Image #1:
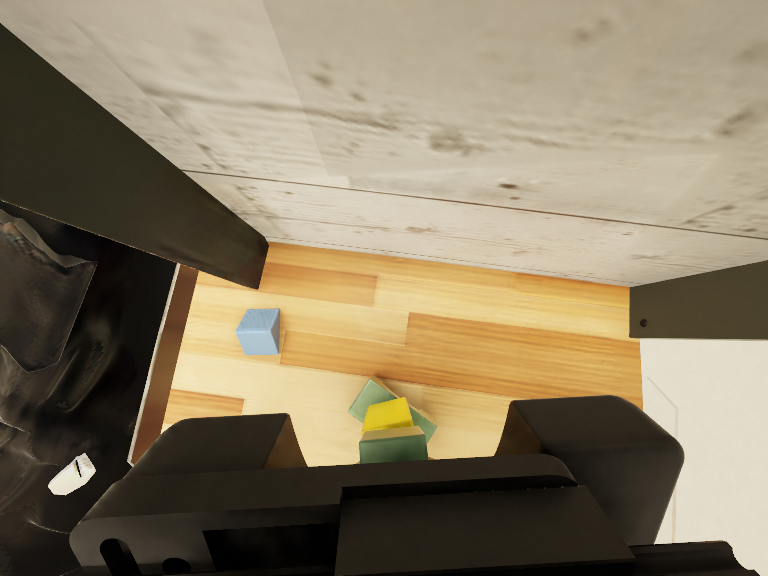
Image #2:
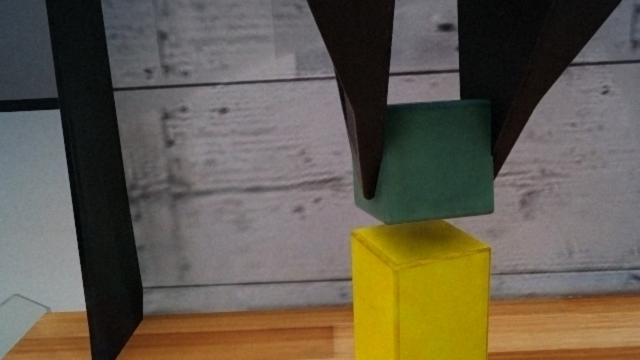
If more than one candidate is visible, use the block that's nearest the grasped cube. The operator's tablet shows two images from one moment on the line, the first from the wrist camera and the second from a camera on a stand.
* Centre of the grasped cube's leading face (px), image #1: (394, 459)
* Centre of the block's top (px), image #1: (392, 452)
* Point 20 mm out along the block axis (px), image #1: (393, 469)
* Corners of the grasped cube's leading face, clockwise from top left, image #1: (363, 431), (419, 425), (426, 489), (367, 495)
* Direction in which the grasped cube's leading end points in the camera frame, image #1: [0.01, 0.30, 0.95]
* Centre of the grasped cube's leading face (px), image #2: (420, 210)
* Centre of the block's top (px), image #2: (417, 237)
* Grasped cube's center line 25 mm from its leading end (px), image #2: (416, 118)
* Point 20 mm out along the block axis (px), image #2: (416, 166)
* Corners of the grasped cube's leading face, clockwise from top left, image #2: (353, 207), (448, 197), (496, 214), (385, 226)
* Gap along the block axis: 7.7 mm
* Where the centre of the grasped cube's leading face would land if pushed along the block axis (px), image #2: (420, 237)
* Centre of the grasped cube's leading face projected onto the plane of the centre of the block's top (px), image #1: (393, 453)
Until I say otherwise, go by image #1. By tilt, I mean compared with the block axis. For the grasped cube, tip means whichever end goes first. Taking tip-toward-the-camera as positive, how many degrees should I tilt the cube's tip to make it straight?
9 degrees
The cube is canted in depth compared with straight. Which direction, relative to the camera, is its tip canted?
Away from the camera
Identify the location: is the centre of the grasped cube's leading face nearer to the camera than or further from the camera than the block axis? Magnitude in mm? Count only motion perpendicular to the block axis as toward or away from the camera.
Further, 0.3 mm
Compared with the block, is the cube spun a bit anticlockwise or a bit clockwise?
clockwise
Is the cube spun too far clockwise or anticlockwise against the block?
clockwise
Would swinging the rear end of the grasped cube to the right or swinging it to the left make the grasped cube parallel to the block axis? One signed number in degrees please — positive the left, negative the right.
1
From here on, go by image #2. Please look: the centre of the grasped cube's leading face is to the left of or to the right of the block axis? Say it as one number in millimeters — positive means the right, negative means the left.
0.8
